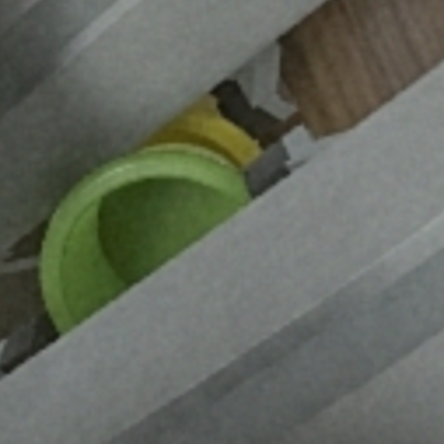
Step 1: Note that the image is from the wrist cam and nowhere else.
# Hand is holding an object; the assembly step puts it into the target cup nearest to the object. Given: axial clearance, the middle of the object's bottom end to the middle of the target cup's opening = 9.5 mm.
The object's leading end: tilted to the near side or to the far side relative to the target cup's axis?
far side
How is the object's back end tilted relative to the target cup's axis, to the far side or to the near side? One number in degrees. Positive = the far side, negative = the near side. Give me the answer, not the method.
-11
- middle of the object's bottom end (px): [176, 224]
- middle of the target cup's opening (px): [170, 213]
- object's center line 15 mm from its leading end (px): [172, 244]
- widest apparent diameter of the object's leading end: 167 px
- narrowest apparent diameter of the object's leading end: 158 px
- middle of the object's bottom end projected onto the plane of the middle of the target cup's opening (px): [180, 207]
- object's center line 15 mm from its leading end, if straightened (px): [168, 256]
